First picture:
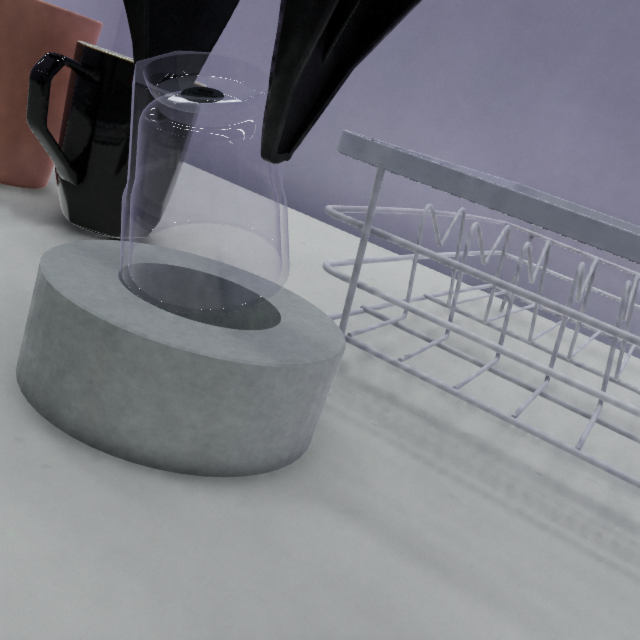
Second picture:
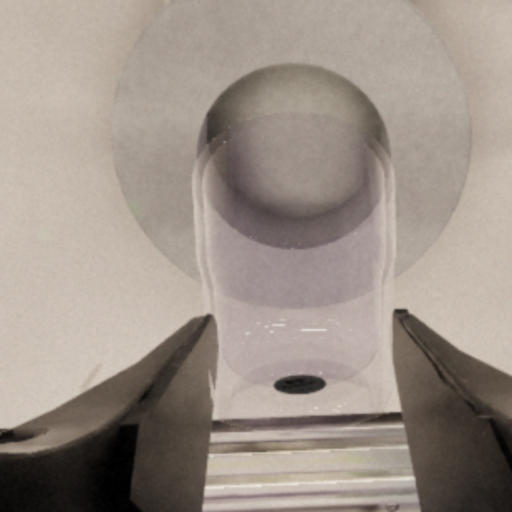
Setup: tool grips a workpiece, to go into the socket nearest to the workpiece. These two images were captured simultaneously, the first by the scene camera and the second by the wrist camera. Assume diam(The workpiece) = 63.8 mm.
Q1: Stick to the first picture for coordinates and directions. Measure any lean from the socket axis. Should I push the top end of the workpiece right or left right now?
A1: Right
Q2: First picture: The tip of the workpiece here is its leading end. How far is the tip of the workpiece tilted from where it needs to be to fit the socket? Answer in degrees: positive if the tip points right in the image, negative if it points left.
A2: +13.5°
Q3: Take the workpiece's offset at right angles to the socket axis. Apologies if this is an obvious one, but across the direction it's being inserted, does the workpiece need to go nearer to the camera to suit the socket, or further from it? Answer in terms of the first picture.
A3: further
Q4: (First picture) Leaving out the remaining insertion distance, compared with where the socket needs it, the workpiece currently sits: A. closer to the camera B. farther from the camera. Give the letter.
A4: A
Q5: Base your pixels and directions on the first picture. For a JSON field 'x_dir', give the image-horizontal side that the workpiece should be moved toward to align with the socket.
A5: right
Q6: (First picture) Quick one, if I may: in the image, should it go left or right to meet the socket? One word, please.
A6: right
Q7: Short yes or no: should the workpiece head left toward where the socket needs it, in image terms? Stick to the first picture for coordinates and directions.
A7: No
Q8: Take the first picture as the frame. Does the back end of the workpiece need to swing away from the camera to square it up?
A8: Yes
